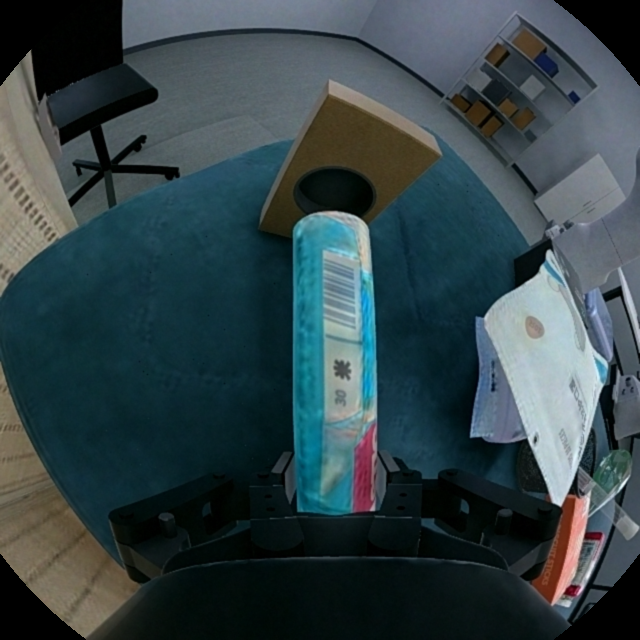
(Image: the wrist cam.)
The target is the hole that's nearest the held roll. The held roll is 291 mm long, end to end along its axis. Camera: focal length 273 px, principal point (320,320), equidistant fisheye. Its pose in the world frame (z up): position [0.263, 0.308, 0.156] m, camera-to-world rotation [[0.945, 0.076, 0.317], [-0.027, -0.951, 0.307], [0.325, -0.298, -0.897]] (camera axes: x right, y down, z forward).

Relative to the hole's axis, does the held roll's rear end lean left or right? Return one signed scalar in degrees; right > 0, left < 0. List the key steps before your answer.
Leading end at (331,229)
50 mm back along its center line: (333,309)
If it were straight, that would be at (330,305)
The difference has a component of 3.4 px right
At about 1.85 px/mm, that's 3.4 / 1.85 = 1.8 mm
Its rear end leans asin(1.8 / 50) = 2° that way, so its leading end points left
Final answer: 2

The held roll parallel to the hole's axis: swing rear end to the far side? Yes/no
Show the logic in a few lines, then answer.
Leading end at (331,229)
50 mm back along its center line: (333,309)
If it were straight, that would be at (330,305)
The difference has a component of 4.7 px to the far side
At about 0.68 px/mm, that's 4.7 / 0.68 = 6.9 mm
Its rear end leans asin(6.9 / 50) = 8° that way, so its leading end points to the near side
Final answer: No

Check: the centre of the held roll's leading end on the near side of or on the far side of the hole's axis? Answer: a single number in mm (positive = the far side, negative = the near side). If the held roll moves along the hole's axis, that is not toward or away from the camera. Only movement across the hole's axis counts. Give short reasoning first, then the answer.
Leading end at (331,229), hole at (334,197)
Gap along the axis ≈ 28.7 mm
Pushed straight in, it lands at (331,196)
Its miss has a component of 0.3 px to the near side
Scale that way ≈ 1.02 px/mm
Offset = 0.3 / 1.02 = 0.3 mm
Final answer: -0.3

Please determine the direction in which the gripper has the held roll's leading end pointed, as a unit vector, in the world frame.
[-0.03, 0.99, 0.11]

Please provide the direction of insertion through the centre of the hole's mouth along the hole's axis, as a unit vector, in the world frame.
[0.06, 1.00, 0.00]

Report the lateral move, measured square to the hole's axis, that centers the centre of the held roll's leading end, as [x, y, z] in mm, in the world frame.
[2.3, -0.1, 0.5]
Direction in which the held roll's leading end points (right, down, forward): [-0.01, -0.98, 0.19]
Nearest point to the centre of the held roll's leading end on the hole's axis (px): (335,230)
